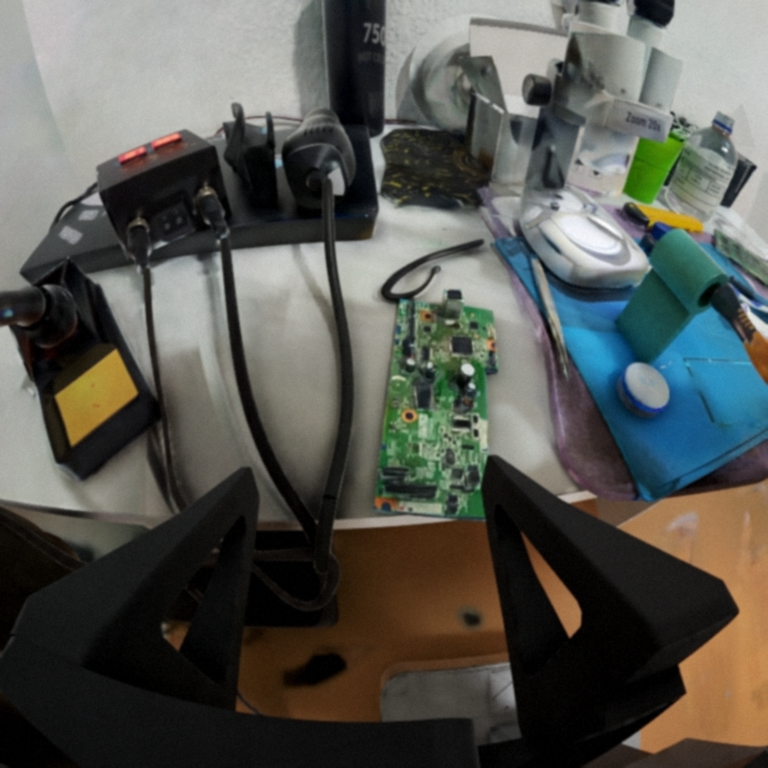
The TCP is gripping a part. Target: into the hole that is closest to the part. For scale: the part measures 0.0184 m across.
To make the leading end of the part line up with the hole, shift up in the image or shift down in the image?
down

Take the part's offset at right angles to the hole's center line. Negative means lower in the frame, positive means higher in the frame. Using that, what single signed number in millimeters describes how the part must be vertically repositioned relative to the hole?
-5.5 mm

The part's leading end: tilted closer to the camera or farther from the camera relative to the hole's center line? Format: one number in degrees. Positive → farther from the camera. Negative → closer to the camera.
1.1

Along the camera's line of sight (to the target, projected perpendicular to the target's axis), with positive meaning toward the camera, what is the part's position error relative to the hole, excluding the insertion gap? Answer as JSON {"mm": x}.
{"mm": 5.0}

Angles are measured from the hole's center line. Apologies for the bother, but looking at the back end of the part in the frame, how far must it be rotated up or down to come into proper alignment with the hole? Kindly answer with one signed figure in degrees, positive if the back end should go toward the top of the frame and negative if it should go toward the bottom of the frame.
+2.9°

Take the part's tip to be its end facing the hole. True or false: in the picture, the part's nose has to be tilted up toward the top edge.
False
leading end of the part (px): (718, 292)
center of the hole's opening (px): (709, 295)
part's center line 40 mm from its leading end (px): (757, 347)
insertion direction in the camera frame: [-0.21, -0.80, 0.57]
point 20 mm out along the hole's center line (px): (729, 320)

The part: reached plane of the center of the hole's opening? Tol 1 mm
no
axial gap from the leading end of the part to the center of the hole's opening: 4.6 mm
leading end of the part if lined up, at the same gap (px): (714, 300)
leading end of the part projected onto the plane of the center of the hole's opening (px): (713, 286)
